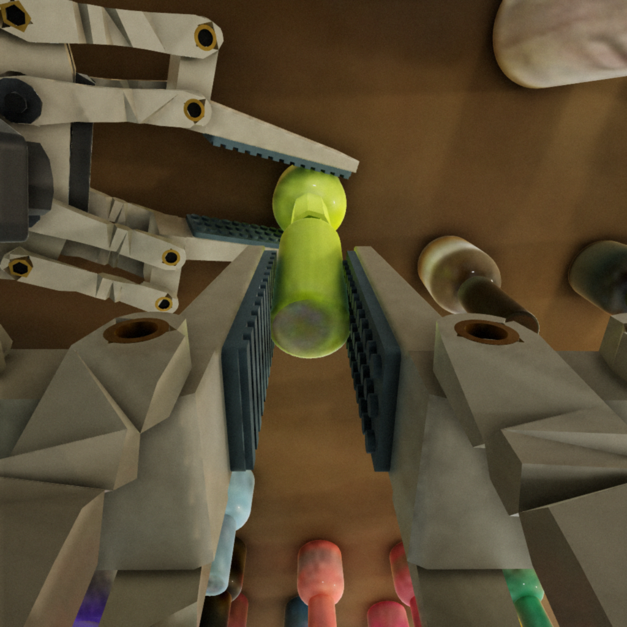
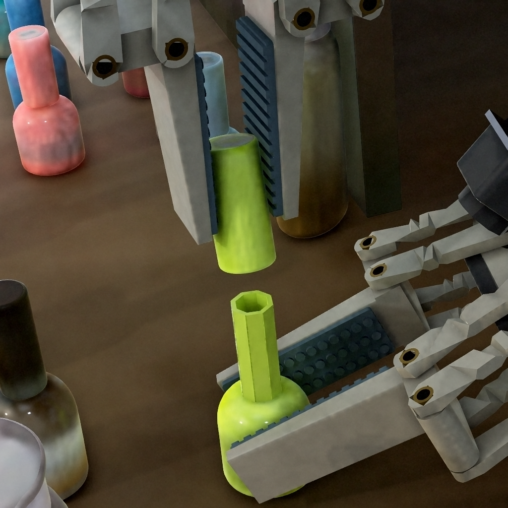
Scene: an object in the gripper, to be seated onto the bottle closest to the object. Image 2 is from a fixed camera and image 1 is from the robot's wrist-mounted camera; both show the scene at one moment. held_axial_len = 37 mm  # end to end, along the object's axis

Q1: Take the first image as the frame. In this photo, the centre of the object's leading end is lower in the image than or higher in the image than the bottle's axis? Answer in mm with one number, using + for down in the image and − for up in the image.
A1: 0.5
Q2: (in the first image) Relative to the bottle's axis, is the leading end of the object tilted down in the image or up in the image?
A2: Up
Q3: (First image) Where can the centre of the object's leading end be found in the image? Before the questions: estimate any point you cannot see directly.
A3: (310, 245)
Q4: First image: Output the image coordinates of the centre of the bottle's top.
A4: (310, 231)
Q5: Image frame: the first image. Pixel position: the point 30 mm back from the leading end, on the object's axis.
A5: (309, 310)
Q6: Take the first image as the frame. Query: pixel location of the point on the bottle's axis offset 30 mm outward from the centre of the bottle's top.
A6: (312, 261)
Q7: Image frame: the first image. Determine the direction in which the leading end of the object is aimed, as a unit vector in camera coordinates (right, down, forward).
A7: [0.00, -0.61, 0.80]
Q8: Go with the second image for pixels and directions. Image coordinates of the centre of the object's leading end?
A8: (247, 263)
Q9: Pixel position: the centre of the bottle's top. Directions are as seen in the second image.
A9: (251, 302)
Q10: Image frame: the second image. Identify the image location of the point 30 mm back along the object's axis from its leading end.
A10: (230, 164)
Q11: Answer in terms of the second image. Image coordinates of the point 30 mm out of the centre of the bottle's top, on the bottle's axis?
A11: (241, 215)
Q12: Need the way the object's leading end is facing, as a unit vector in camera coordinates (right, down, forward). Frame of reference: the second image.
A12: [0.16, 0.92, 0.36]
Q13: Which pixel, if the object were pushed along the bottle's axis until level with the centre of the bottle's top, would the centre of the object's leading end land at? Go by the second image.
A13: (252, 301)
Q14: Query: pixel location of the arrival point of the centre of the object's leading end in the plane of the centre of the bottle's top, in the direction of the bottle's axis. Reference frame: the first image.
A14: (309, 233)
